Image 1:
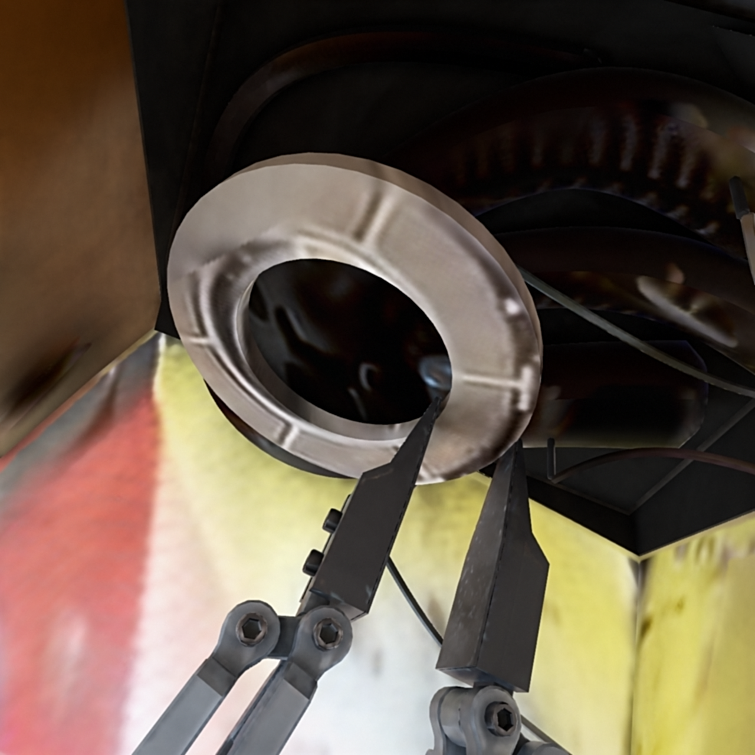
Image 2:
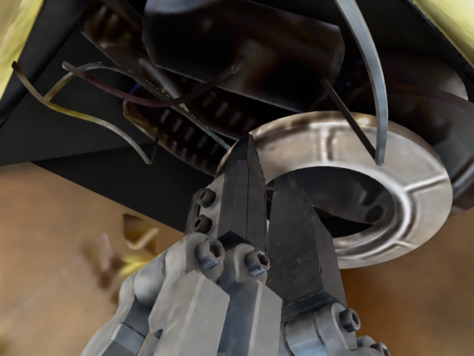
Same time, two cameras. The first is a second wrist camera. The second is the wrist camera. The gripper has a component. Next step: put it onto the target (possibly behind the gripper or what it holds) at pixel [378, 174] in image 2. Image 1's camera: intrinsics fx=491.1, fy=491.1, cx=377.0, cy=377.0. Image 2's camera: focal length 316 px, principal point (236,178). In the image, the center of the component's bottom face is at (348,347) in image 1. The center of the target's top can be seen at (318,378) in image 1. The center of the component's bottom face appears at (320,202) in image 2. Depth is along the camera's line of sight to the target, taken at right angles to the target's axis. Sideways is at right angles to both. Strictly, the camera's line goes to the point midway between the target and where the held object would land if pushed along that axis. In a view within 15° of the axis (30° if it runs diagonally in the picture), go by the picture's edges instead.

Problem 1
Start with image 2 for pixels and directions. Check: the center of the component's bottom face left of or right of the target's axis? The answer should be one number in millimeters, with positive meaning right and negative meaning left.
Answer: -23
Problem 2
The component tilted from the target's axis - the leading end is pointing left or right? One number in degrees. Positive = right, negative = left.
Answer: -9
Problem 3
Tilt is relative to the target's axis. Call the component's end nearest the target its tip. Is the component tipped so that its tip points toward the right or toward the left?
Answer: Its tip points toward the left.
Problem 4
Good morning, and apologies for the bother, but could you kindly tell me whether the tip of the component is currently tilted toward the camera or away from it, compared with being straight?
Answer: Away
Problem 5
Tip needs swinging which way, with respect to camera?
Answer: Toward the camera.
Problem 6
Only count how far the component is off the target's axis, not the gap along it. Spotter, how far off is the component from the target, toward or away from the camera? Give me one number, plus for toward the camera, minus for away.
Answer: -10 mm
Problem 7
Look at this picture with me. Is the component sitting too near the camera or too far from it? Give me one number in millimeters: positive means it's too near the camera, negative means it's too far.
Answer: -10 mm
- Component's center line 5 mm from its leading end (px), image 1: (341,358)
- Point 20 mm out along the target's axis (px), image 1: (296,414)
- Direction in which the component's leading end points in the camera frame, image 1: [0.32, -0.65, 0.69]
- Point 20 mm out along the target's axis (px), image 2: (376,211)
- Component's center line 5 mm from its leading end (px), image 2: (321,210)
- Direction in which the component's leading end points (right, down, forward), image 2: [0.15, -0.72, 0.67]
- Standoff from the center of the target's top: 13 mm
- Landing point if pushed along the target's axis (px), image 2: (324,181)
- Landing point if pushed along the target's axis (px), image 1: (360,326)
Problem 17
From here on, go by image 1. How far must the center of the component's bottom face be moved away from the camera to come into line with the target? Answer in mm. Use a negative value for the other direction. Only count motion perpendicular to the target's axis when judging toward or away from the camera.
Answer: +25
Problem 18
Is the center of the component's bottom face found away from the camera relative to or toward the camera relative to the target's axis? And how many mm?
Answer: Toward, 25 mm
